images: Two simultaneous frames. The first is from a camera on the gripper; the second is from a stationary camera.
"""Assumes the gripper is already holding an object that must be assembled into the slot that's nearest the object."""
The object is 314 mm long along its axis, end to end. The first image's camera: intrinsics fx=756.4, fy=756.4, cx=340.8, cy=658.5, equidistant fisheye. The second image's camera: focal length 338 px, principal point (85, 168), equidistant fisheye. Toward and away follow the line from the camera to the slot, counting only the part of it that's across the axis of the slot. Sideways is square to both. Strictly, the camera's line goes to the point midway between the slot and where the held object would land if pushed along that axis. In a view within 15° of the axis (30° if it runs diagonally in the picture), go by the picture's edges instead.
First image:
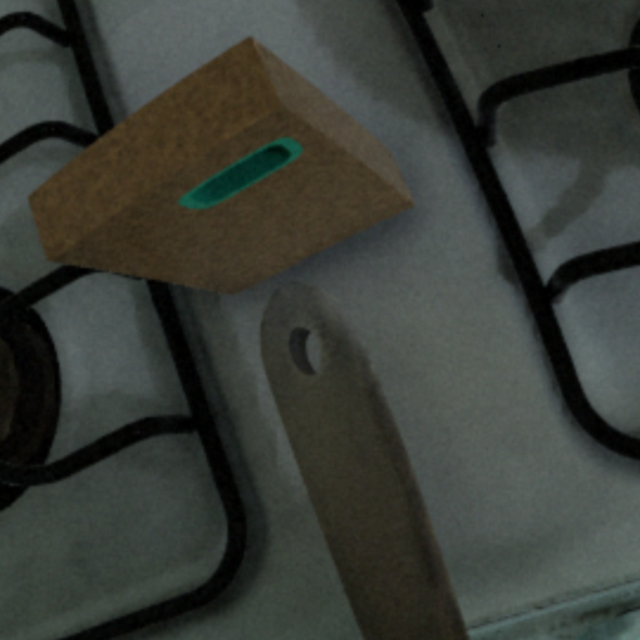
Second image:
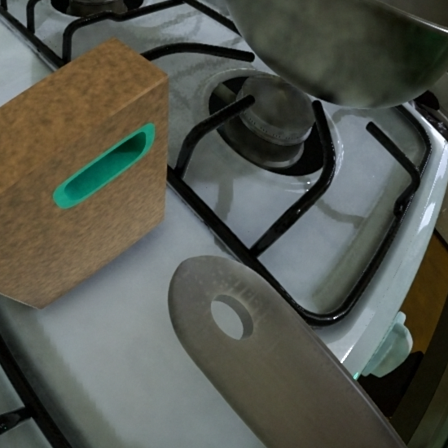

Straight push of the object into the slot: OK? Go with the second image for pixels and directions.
No. Shift the object 2.5 mm to the right and 4.4 mm toward the viewer. Then guide it straight in.

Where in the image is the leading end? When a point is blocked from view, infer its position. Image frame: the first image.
(288, 287)

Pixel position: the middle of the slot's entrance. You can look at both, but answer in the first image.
(241, 175)

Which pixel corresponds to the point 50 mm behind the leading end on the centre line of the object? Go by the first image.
(364, 495)

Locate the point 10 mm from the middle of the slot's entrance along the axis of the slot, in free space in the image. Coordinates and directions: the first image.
(255, 210)

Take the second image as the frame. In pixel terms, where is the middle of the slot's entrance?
(107, 167)

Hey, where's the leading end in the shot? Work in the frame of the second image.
(181, 265)

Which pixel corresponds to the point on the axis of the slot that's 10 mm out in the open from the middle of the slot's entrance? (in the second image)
(133, 195)

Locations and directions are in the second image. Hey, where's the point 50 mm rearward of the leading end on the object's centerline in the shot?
(318, 422)

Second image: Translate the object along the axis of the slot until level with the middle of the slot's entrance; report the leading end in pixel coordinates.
(105, 180)

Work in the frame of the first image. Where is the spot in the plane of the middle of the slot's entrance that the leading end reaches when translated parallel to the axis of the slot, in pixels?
(246, 183)

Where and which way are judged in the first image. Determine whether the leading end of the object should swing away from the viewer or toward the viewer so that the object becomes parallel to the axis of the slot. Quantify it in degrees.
toward, 1°

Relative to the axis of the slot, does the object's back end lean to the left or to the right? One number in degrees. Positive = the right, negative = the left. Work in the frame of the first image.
0
